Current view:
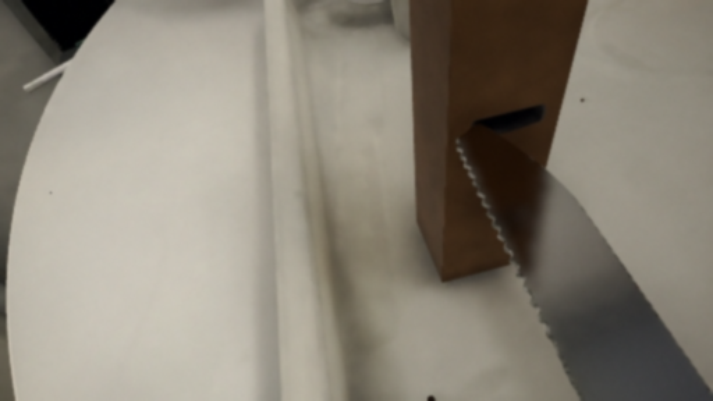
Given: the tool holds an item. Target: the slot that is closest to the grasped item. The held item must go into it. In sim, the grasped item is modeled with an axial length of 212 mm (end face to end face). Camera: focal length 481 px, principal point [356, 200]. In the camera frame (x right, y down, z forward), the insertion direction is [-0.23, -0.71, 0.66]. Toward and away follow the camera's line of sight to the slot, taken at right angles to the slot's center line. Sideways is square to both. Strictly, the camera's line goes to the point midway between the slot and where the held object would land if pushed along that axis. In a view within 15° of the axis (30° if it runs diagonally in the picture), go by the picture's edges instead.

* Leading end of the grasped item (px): [475, 126]
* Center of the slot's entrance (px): [508, 122]
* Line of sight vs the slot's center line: 48.1 degrees
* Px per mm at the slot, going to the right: 4.3
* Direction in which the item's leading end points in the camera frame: [-0.17, -0.70, 0.69]
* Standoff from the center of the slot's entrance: 4.2 mm
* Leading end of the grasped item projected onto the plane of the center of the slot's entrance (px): [468, 115]
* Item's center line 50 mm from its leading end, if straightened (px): [597, 317]
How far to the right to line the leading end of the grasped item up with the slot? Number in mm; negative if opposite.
+6.7
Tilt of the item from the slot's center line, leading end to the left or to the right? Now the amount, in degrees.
Right, 1.8 degrees
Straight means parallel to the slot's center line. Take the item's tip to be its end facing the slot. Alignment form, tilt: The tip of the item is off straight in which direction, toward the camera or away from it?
The tip is off straight by 3.1° away from the camera.
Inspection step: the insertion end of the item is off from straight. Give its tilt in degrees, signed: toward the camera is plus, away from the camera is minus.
-3.1°
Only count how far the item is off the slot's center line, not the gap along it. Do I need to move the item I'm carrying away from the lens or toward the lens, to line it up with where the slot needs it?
I need to move it away from the lens.
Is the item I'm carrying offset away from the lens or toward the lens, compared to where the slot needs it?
It's offset toward the lens.
